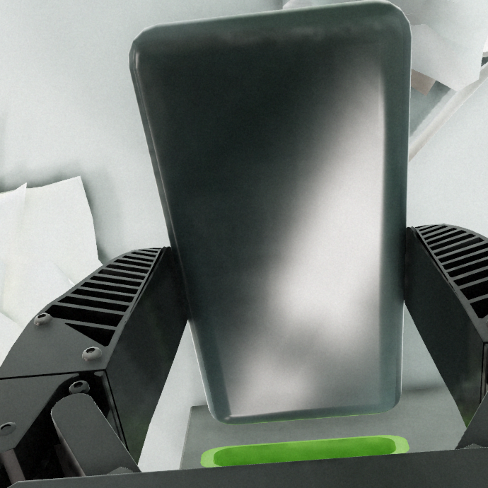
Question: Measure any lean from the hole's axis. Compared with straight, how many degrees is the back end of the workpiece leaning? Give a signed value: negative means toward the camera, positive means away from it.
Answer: -11°

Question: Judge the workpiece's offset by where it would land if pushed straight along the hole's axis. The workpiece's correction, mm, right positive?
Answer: -1.6 mm

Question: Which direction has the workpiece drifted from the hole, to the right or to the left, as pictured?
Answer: It has drifted to the right.

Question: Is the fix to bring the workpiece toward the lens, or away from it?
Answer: Away from the lens, 2.5 mm.
